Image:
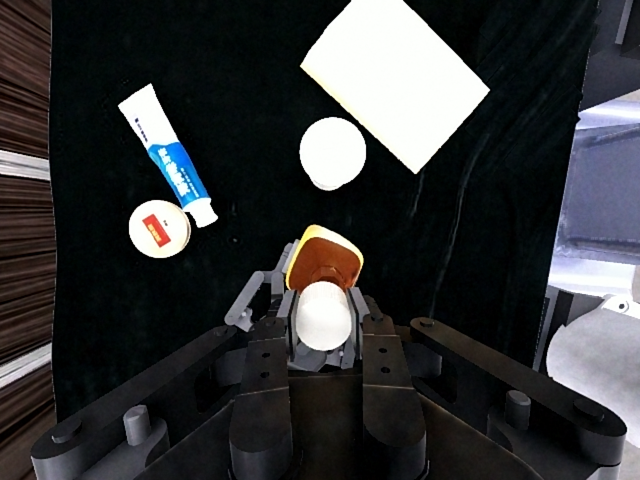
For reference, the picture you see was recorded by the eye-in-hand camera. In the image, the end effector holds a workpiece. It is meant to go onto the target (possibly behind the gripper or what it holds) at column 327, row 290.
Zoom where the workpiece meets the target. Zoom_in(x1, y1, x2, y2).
zoom_in(270, 250, 370, 350)
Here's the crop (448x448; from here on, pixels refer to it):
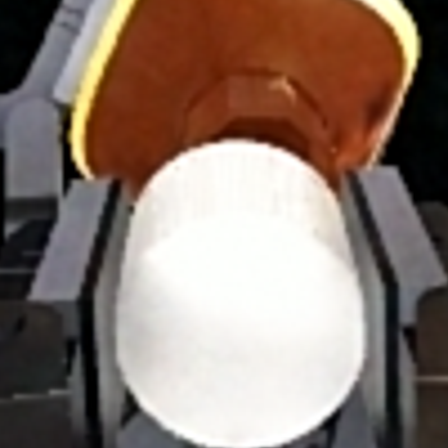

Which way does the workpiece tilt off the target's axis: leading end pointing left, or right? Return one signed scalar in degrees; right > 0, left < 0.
1

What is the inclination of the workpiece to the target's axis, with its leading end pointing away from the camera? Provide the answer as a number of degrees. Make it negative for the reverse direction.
-4

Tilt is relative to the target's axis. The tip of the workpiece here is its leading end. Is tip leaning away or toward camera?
toward

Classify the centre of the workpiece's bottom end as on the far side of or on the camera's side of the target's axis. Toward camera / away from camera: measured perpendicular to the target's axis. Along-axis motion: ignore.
Far side

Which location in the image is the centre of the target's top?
(259, 182)

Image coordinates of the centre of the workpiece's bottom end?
(236, 245)

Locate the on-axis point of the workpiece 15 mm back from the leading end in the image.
(239, 296)

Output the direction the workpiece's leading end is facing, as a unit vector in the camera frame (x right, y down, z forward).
[-0.01, -0.17, 0.99]

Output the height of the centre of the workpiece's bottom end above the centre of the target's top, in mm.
15

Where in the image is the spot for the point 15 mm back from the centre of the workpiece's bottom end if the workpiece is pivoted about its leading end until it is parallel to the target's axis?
(240, 288)

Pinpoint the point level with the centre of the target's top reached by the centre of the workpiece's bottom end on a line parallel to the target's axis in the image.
(233, 210)

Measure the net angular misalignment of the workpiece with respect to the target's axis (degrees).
4
